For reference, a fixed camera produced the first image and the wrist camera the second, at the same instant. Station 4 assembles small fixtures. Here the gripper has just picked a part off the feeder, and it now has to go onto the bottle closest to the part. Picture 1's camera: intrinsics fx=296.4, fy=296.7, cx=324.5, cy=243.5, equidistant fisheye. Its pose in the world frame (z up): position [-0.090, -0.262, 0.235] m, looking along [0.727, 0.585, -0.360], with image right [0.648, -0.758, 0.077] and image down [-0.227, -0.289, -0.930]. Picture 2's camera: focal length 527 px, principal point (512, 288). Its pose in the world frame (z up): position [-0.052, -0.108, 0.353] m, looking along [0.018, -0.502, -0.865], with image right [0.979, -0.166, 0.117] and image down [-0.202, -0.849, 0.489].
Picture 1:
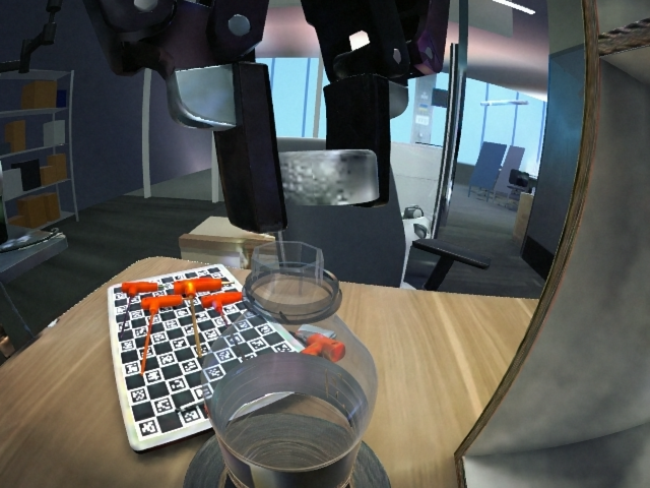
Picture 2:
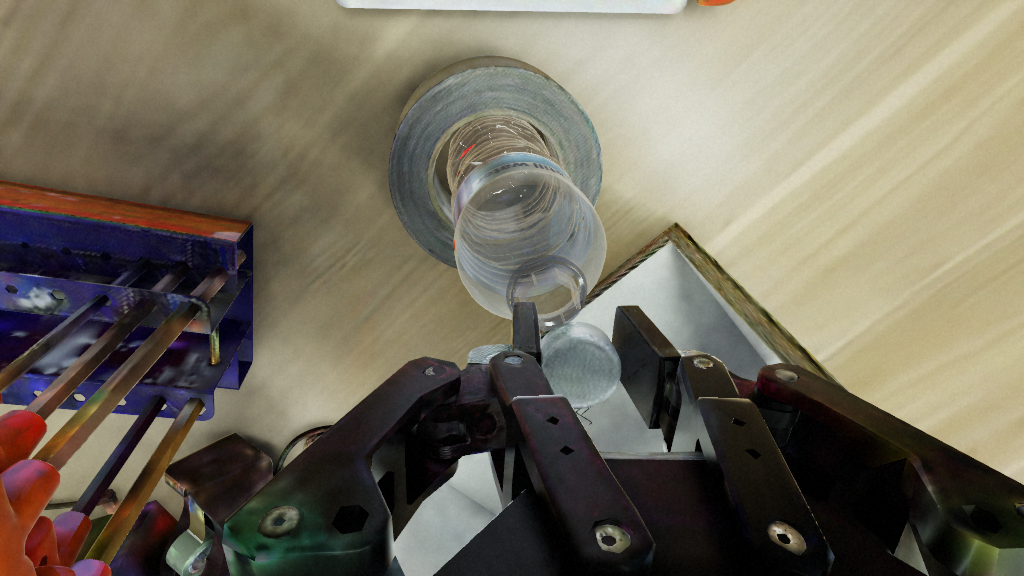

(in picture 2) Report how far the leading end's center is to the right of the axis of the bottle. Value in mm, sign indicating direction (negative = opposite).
1.6
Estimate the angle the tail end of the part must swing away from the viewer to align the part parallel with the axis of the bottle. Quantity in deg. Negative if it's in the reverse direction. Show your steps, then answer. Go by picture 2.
If it were straight, the part would be seen about 39° from end-on
It's seen about 32° from end-on
Its tail end leans 39 - 32 = 7° toward the viewer, so its leading end points away from the viewer
Answer: 7
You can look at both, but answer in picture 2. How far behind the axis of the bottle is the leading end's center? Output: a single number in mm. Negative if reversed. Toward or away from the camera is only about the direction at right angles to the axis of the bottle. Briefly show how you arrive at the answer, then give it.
Picture 2: leading end at (574, 358), bottle at (550, 305)
Picture 1: leading end at (326, 195), bottle at (287, 253)
Let g be the gap along the axis, d the offset away from picture 2's camera, and s the offset to the right in picture 2
s ≈ 1.6 mm
In picture 2 it looks 18.4 mm out along the axis: 0.55 g + 0.84 d - 0.01 s = 18.4
In picture 1 it looks 14.7 mm out along the axis: 0.92 g - 0.24 d + 0.32 s = 14.7
Solving: g = 18.1 mm, d = 10.1 mm
Answer: 10.1
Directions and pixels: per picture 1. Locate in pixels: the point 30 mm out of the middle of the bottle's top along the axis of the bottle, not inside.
(292, 145)
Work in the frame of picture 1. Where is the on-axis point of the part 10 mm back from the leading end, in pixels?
(324, 155)
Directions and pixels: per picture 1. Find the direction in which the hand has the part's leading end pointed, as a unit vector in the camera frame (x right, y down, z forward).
[0.03, 0.95, 0.31]
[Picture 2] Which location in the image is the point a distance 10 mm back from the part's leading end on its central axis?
(580, 375)
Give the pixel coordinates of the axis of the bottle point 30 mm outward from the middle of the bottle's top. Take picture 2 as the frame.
(569, 358)
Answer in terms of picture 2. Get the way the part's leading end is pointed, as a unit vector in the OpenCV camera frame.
[-0.07, -0.39, 0.92]
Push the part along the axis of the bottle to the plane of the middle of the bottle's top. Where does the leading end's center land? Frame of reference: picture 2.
(563, 327)
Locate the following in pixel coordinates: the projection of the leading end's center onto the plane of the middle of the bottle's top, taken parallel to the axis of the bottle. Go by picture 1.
(320, 262)
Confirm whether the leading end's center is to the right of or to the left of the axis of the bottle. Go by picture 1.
right
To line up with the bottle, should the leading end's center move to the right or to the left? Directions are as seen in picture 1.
left
